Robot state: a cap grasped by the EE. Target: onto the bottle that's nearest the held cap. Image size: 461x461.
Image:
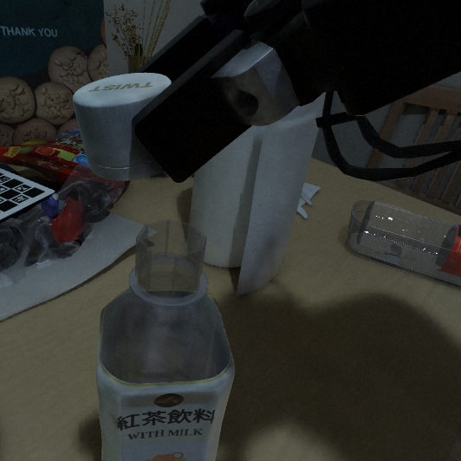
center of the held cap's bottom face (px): [138, 156]
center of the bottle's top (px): [172, 237]
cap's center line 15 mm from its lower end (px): [127, 109]
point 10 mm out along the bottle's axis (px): [174, 214]
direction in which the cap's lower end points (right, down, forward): [0.11, 0.77, 0.62]
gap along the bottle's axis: 32 mm
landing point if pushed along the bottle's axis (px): [136, 240]
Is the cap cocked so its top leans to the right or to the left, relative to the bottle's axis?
left
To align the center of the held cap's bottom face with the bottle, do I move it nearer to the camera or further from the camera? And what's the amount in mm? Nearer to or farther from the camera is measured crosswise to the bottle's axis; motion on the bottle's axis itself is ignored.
3 mm further
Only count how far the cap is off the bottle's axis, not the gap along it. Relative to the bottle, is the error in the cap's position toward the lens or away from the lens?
Toward the lens
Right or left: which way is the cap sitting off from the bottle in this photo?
left
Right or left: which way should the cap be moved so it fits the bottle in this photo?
right
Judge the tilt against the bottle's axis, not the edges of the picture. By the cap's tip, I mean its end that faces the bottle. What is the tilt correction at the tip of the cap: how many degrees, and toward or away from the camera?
3° toward the camera
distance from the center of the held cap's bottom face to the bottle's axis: 13 mm
